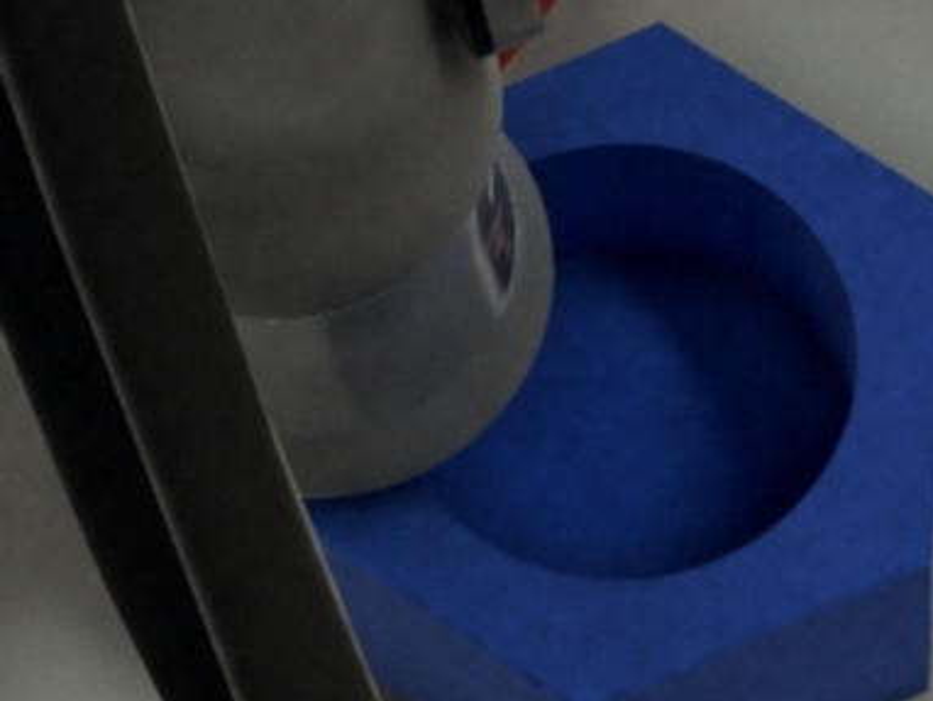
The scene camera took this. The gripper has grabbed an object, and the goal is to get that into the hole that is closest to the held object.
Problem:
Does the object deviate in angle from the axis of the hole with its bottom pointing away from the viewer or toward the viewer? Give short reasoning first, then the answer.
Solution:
If it were straight, the object would be seen about 24° from end-on
It's seen about 20° from end-on
Its tail end leans 24 - 20 = 4° toward the viewer, so its bottom points away from the viewer
So: Away
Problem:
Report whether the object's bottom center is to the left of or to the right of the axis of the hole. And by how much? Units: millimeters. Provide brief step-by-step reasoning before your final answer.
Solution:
Bottom at (321, 277), hole at (621, 358)
Gap along the axis ≈ 3.9 mm
Pushed straight in, it lands at (325, 293)
Its miss has a component of 277.9 px to the left
Scale that way ≈ 10.48 px/mm
Offset = 277.9 / 10.48 = 26.5 mm
So: 26.5 mm left
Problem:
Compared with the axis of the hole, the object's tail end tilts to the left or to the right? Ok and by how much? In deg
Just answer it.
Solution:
0°
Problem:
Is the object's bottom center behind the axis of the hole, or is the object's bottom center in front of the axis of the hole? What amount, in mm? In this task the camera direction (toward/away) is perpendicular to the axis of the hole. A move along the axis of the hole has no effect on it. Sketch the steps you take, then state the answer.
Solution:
Bottom at (321, 277), hole at (621, 358)
Gap along the axis ≈ 3.9 mm
Pushed straight in, it lands at (325, 293)
Its miss has a component of 119.9 px away from the viewer
Scale that way ≈ 9.64 px/mm
Offset = 119.9 / 9.64 = 12.4 mm
So: 12.4 mm behind
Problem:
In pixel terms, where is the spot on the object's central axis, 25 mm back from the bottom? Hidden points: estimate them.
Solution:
(298, 187)
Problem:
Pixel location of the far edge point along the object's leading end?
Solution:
(280, 64)
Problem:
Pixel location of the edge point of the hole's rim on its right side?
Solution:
(852, 313)
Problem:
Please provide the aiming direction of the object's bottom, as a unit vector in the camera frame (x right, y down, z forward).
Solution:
[0.00, 0.27, 0.96]
